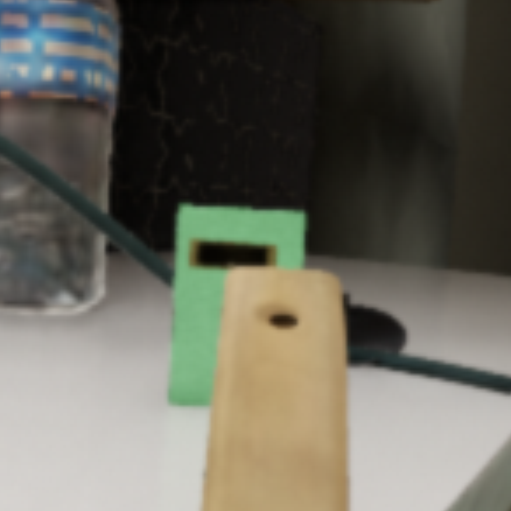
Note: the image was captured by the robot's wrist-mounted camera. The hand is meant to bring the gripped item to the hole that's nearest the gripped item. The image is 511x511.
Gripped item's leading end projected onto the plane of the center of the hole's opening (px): (233,245)

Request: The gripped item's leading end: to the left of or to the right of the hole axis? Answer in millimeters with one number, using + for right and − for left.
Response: 0.2

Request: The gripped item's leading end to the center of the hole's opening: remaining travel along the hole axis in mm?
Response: Hard to tell from nearly end-on: about 125 to 163 mm. A look from the side would help.
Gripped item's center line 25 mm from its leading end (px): (281,341)
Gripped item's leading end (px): (282,279)
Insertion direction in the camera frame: [-0.03, -0.14, 0.99]

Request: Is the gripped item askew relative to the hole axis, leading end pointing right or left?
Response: Right

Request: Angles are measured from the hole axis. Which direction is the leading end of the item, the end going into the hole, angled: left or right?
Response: right
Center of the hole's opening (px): (233,255)
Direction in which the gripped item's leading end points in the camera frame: [0.09, -0.55, 0.83]
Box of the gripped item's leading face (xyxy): [234, 264, 331, 294]
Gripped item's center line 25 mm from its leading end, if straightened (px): (297,289)
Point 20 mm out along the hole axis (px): (237,258)
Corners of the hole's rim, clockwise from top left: (197,241), (269,245), (268,269), (196,265)

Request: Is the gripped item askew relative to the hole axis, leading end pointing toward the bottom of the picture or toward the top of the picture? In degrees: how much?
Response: Up, 25°

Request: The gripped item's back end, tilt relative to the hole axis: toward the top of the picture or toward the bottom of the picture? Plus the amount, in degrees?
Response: Down, 25°

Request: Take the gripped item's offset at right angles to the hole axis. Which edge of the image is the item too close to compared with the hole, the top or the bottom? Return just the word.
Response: top
